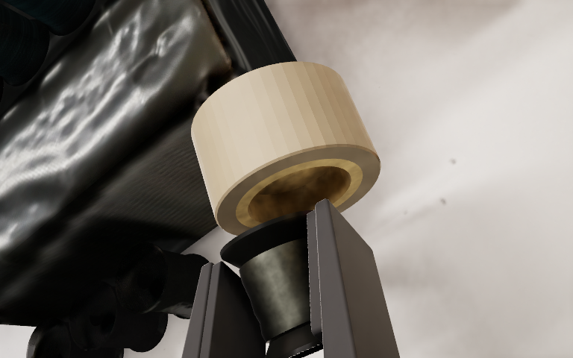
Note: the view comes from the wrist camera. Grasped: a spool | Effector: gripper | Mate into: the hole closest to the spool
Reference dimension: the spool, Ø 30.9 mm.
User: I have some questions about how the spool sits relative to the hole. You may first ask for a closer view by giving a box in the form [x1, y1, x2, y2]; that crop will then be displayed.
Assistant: [130, 50, 400, 320]
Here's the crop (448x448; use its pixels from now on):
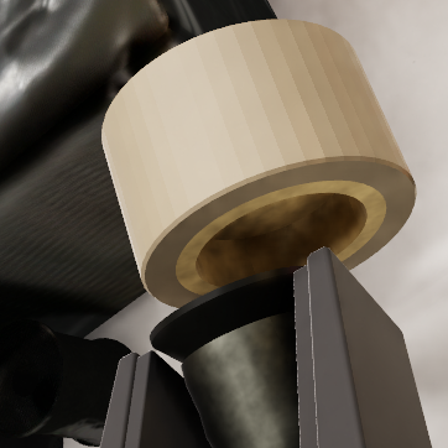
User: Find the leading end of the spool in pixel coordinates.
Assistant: (234, 307)
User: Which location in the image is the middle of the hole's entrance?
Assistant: (282, 243)
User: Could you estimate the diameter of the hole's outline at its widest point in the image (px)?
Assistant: 180 px
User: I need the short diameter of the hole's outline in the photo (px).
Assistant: 77 px
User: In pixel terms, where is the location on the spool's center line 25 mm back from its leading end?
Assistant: (289, 443)
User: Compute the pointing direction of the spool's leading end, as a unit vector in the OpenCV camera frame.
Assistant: [-0.37, -0.87, 0.31]
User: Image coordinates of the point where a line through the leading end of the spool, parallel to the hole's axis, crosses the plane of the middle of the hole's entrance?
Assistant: (221, 268)
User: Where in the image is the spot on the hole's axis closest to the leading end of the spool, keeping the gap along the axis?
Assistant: (296, 281)
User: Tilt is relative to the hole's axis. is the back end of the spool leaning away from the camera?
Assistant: yes
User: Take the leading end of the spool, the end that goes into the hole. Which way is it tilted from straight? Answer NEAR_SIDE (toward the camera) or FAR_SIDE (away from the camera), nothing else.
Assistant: NEAR_SIDE
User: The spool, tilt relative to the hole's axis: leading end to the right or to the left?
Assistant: left
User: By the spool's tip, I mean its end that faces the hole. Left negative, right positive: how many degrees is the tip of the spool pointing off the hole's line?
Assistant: -3°
